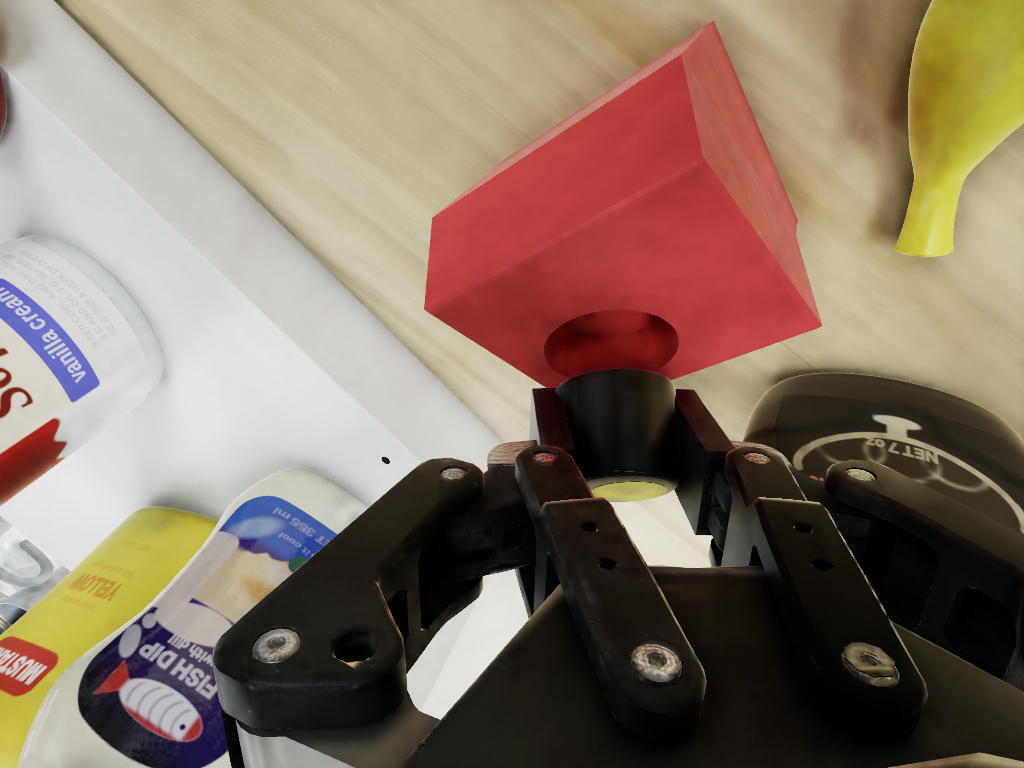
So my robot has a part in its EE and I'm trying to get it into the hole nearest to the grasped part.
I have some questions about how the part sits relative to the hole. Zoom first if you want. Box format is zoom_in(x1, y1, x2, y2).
zoom_in(480, 270, 750, 540)
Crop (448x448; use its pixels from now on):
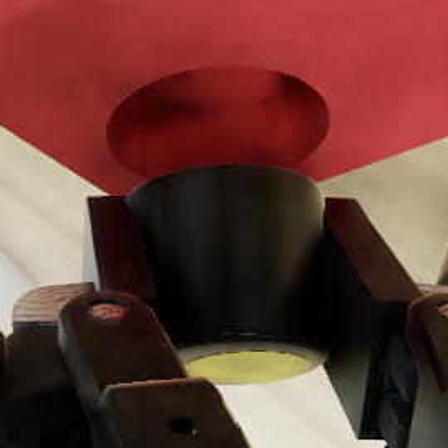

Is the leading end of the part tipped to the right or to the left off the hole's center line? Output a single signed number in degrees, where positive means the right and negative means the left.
1

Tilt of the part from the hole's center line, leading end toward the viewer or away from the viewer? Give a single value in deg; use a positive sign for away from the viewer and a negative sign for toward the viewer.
-6

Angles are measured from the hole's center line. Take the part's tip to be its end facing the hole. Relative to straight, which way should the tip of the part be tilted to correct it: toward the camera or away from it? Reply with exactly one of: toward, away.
away

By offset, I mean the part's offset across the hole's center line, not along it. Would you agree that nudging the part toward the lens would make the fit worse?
No

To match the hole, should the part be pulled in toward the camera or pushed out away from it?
Pulled in

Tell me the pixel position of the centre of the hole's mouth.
(216, 132)

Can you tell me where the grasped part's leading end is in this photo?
(221, 204)

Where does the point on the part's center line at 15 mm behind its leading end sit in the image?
(228, 294)

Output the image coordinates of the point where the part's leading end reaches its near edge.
(217, 162)

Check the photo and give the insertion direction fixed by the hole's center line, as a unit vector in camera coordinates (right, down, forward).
[0.00, -0.86, 0.50]

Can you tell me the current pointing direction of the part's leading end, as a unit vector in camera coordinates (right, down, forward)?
[-0.01, -0.91, 0.40]

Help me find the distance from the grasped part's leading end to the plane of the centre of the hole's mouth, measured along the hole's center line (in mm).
8.2

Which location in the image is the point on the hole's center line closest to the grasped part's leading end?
(220, 177)

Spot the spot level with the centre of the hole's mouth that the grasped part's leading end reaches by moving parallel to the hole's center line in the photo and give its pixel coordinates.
(217, 161)
